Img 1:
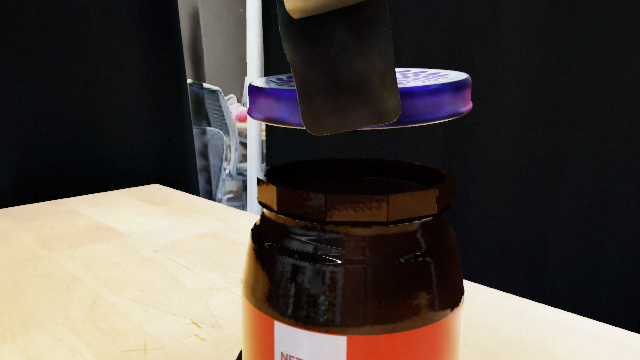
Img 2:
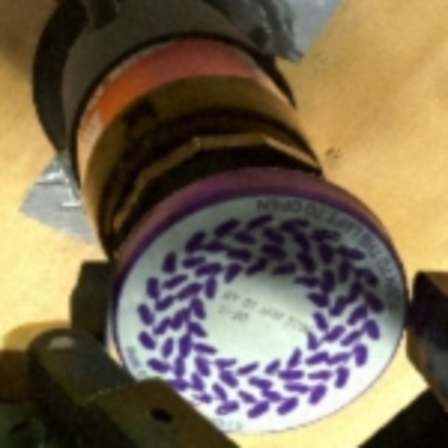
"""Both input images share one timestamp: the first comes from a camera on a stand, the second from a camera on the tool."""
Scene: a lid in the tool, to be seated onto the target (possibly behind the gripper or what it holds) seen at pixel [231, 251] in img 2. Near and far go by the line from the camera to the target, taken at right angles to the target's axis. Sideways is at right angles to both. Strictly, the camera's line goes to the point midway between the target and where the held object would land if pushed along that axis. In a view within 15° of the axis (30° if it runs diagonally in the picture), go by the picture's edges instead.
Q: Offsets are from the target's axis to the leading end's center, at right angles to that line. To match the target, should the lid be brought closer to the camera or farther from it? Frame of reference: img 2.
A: Closer
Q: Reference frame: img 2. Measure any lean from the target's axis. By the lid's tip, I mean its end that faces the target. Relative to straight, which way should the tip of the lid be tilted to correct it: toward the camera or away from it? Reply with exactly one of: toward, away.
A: toward
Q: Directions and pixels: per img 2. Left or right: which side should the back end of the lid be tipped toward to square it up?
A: Right
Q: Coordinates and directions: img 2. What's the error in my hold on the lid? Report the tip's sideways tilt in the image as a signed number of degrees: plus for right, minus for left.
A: 5°
